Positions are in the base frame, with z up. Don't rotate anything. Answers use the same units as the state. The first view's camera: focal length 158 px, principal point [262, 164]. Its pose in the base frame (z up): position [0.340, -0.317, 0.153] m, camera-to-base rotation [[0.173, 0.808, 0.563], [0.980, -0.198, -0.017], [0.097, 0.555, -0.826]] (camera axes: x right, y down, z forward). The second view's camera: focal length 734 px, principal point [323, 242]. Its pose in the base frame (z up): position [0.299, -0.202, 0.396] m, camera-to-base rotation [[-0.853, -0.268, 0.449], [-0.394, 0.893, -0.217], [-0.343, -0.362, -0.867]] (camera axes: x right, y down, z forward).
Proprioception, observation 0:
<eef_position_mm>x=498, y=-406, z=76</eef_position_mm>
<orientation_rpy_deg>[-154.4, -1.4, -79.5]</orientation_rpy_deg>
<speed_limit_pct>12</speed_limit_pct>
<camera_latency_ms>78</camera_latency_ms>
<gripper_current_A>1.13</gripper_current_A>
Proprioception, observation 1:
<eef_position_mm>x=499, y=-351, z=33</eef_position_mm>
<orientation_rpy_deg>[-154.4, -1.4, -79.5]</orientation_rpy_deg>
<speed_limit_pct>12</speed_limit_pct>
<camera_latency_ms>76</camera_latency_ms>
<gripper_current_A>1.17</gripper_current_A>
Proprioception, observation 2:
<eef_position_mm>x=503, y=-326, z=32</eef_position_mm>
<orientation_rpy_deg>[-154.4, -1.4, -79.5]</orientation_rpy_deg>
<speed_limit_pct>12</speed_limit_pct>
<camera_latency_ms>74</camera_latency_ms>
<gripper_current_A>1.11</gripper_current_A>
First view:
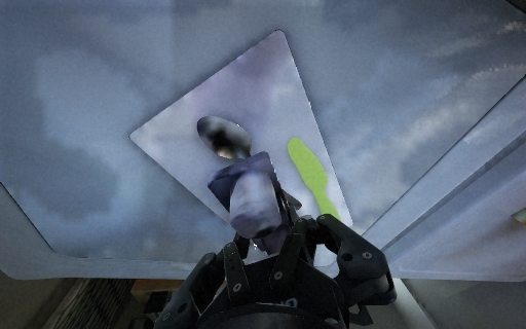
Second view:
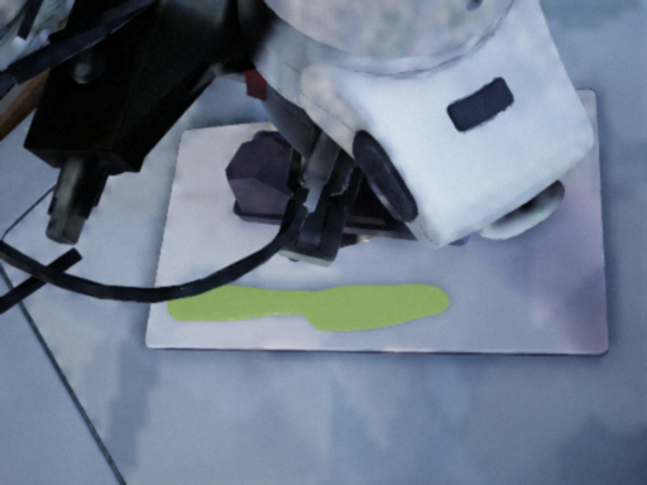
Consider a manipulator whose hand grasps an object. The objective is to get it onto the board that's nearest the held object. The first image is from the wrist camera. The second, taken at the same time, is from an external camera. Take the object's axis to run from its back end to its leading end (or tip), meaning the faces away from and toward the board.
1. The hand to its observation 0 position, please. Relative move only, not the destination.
x=-5, y=-80, z=44
